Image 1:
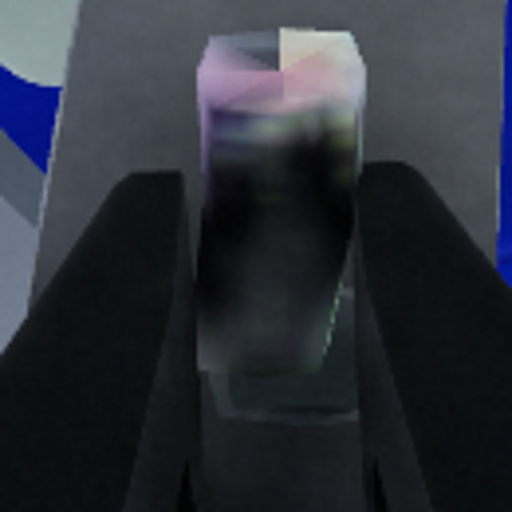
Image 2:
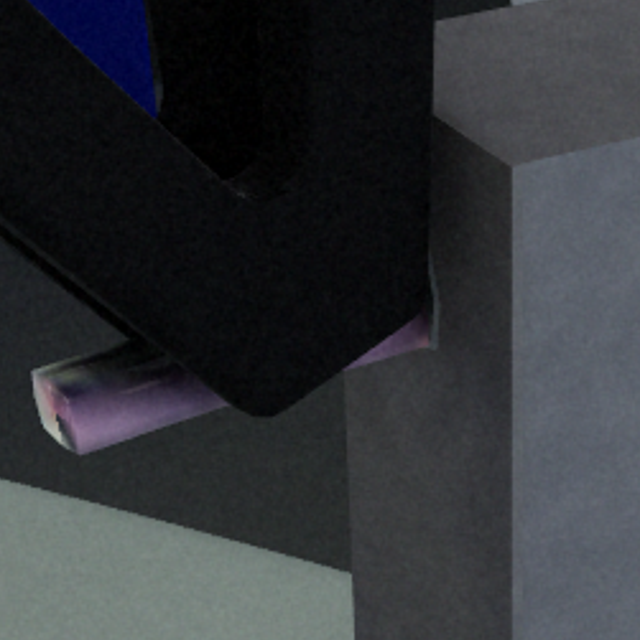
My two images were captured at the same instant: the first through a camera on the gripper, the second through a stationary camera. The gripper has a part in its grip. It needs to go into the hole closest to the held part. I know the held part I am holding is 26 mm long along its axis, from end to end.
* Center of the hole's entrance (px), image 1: [318, 354]
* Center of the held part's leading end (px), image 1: [259, 341]
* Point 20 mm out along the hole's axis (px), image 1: [344, 179]
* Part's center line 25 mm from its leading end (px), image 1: [280, 81]
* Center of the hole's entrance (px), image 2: [397, 282]
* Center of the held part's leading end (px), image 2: [407, 303]
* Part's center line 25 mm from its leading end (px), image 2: [68, 408]
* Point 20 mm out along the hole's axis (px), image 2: [130, 346]
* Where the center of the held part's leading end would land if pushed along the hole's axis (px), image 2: [419, 300]
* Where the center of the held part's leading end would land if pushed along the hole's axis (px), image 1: [258, 347]
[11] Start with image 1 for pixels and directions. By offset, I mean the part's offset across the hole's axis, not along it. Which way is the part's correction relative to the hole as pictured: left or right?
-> Right
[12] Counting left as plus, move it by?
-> -3 mm
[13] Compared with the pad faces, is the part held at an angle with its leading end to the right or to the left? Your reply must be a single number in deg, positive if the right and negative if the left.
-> -4.2
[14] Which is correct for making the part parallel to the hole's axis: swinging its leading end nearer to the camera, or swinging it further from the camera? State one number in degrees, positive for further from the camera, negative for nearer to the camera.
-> 3.3
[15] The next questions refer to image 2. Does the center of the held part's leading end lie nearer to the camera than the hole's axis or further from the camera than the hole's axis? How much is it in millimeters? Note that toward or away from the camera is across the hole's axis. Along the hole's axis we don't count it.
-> Nearer, 3 mm
